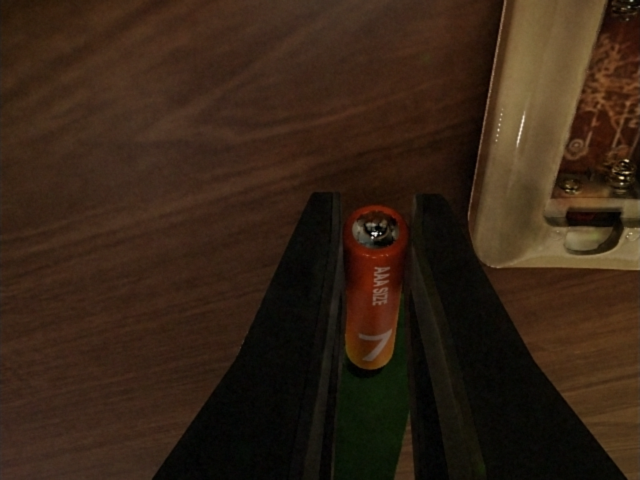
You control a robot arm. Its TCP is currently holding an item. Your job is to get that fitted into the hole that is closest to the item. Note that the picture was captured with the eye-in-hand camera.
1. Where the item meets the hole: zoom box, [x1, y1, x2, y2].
[310, 270, 490, 450]
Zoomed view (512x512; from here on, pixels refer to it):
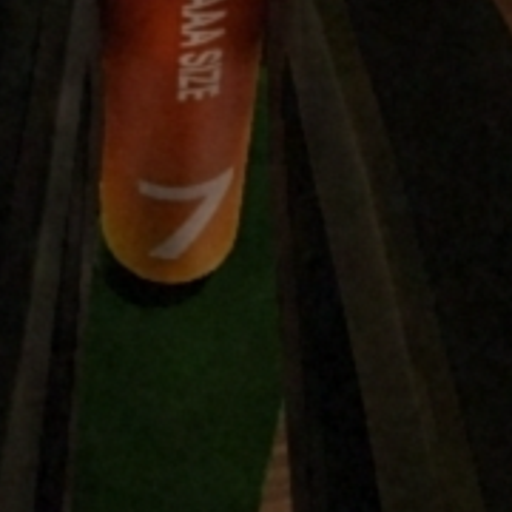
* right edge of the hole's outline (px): [218, 243]
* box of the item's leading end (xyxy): [101, 161, 236, 286]
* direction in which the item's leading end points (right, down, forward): [0.05, 0.58, 0.81]

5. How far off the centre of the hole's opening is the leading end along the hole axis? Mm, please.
Can't tell exactly from nearly end-on: about 11 to 26 mm. A look from the side would help.
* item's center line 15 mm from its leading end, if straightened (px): [172, 165]
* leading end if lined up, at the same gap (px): [156, 185]
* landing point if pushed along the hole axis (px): [165, 277]

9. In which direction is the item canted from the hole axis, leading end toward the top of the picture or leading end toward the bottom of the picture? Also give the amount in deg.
10 deg down

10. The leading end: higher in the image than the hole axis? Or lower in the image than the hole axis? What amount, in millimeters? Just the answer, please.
3 mm lower

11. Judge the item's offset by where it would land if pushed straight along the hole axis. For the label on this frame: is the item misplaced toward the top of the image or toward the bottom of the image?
Bottom
